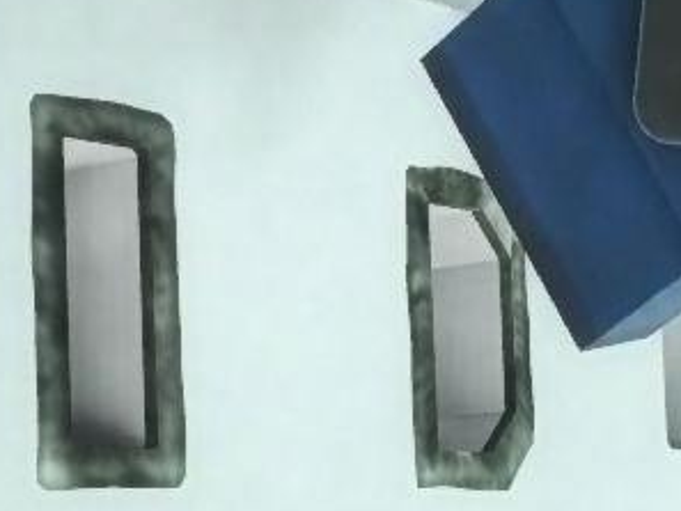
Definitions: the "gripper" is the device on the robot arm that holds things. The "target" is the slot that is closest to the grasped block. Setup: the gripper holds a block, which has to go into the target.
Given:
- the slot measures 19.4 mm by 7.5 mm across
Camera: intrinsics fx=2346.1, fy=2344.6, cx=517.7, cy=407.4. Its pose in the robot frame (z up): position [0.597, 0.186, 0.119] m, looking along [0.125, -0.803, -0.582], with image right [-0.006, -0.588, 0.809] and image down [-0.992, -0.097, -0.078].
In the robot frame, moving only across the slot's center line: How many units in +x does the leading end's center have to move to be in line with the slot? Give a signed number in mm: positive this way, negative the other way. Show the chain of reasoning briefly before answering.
Move down in the image ≈ 1.6 mm, along [-0.97, -0.25, 0.00]
Move away from the camera ≈ 0.2 mm, along [0.25, -0.97, 0.00]
x: 1.6 × -0.97 + 0.2 × 0.25 = -1.5 mm
Final answer: -1.5
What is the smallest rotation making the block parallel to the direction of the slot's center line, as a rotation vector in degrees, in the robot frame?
[8, -24, 0]
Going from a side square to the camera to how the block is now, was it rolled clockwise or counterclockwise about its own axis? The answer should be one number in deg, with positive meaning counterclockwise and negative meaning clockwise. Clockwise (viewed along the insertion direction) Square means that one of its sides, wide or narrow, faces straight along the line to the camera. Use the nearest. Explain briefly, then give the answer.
Across its leading end, its midline runs from (456,57) to (614,345)
Square to the camera, that would run from (426,66) to (641,330)
So it's rolled about 19° clockwise
Final answer: -19
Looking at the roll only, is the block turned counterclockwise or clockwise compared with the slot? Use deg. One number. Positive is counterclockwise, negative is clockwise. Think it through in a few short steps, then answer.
Across its leading end, its midline runs from (456,57) to (614,345)
Matched to the slot, that would run from (474,58) to (597,346)
So it's rolled about 10° counterclockwise
Final answer: 10
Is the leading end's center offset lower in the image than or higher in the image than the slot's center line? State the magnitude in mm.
Higher, 1.6 mm
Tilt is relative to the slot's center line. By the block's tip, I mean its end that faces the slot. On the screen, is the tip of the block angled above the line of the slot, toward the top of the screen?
No
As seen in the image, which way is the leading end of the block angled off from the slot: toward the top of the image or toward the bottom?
bottom
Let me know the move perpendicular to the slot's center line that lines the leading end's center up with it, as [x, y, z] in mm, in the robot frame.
[-1.5, -0.6, 0.0]
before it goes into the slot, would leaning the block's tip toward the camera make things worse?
no
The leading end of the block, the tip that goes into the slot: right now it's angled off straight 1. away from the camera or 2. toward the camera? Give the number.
1
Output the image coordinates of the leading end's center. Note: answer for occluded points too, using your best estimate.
(534,199)
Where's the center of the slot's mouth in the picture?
(111,293)
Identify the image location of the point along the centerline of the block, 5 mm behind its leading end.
(596,147)
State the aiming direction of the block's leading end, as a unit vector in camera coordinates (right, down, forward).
[-0.65, 0.49, 0.58]
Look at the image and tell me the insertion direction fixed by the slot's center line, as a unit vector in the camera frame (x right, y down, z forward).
[-0.81, 0.08, 0.58]
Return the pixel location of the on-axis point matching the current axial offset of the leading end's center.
(540,228)
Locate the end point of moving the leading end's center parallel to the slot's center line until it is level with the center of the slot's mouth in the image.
(104,267)
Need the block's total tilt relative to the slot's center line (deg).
25°
